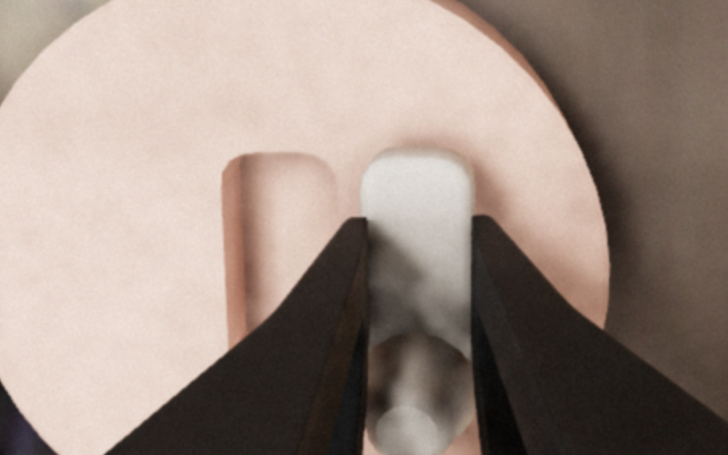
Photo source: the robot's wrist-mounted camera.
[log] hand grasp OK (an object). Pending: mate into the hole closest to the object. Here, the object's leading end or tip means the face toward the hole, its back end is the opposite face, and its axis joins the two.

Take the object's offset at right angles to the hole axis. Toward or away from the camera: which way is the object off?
Toward the camera

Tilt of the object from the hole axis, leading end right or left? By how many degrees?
right, 6°

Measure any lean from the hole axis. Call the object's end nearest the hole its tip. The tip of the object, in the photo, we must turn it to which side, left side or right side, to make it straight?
left
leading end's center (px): [423, 282]
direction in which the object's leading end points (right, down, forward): [0.11, -0.18, 0.98]
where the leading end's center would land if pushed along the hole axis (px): [424, 265]
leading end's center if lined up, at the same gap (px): [277, 306]
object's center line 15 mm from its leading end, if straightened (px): [419, 334]
